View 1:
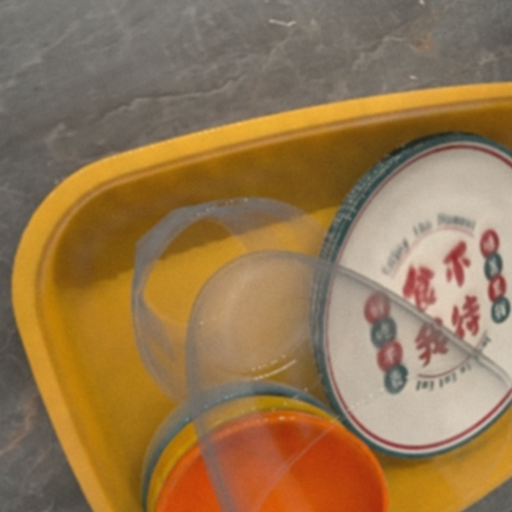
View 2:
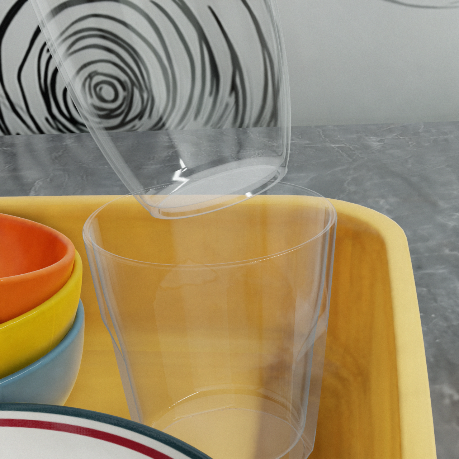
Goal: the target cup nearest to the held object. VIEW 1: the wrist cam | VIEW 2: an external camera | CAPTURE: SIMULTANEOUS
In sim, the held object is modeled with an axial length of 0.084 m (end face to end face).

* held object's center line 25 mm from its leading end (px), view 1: (287, 354)
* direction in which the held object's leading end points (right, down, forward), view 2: [0.30, 0.91, 0.27]
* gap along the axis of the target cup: 9 mm
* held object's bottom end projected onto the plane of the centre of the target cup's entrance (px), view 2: (220, 216)
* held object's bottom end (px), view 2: (218, 191)
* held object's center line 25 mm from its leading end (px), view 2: (194, 119)
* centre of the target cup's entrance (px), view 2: (209, 217)
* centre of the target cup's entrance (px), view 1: (251, 315)
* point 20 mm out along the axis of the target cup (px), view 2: (205, 158)
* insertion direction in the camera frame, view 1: [-0.43, -0.19, 0.88]
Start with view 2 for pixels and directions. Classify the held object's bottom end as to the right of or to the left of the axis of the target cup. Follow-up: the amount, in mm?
4 mm right
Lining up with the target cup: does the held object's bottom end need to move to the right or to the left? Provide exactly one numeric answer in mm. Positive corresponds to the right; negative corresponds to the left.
-4
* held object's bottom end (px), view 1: (256, 313)
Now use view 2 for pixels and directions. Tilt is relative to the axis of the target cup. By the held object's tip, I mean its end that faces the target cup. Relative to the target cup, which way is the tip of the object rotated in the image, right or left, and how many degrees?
Right, 14 degrees
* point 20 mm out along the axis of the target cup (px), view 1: (273, 332)
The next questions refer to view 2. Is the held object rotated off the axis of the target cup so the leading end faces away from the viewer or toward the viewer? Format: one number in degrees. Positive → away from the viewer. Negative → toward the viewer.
-5
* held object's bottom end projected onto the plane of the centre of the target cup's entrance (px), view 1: (247, 306)
